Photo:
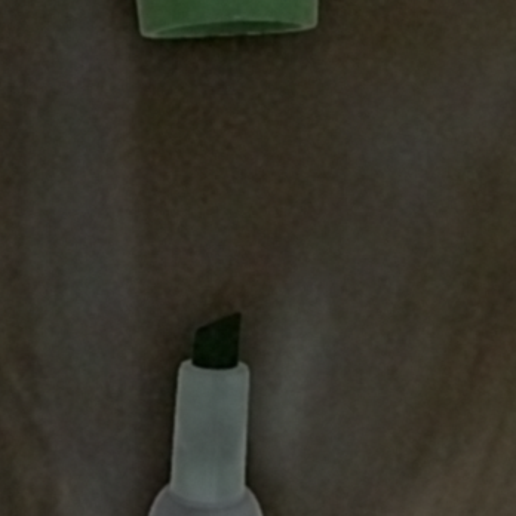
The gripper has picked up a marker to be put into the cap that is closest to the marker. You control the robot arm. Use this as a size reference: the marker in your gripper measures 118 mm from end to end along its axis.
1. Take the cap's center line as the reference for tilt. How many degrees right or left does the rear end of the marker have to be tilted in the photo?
8° right.
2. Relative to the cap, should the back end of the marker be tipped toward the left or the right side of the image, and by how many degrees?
Toward the right side, 8 degrees
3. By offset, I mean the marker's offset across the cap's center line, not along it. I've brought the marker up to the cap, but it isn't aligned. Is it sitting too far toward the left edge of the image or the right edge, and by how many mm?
The left edge, 2 mm
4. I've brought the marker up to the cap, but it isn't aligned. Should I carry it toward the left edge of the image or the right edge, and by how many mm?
The right edge, 2 mm
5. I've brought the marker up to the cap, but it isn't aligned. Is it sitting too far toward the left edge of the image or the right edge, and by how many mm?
The left edge, 2 mm
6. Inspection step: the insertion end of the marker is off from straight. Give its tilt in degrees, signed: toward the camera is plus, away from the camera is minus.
-8°
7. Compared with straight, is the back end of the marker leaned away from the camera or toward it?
Toward the camera
